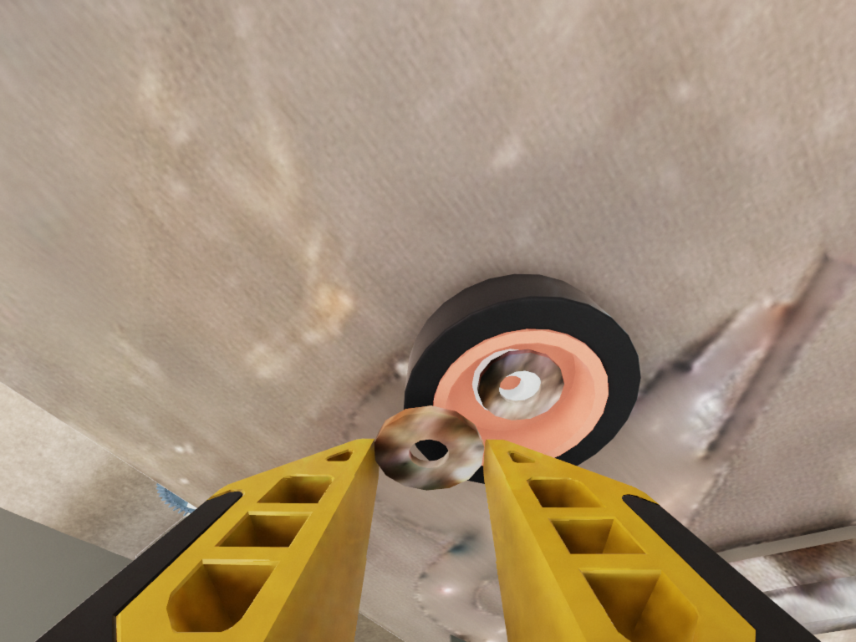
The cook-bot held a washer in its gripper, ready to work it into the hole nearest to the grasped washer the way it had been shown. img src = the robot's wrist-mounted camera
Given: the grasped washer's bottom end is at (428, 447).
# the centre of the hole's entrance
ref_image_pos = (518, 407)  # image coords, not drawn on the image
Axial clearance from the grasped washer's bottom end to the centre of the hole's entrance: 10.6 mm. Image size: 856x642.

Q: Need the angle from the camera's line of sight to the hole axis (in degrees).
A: 42.8 degrees
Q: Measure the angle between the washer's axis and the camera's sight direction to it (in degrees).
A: 47.6 degrees
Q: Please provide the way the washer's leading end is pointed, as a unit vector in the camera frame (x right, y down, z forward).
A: [0.01, -0.44, 0.90]
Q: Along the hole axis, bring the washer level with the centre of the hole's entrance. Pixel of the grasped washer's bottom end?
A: (429, 420)
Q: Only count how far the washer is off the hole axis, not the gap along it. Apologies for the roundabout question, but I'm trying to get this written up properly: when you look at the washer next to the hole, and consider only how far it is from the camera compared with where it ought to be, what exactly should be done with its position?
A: Move it closer to the camera
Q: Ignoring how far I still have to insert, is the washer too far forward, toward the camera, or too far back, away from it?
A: It's too far back.
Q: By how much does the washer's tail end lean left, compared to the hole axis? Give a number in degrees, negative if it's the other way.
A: -0.5
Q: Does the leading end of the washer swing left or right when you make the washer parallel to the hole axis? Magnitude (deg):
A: Right, 0.5 degrees
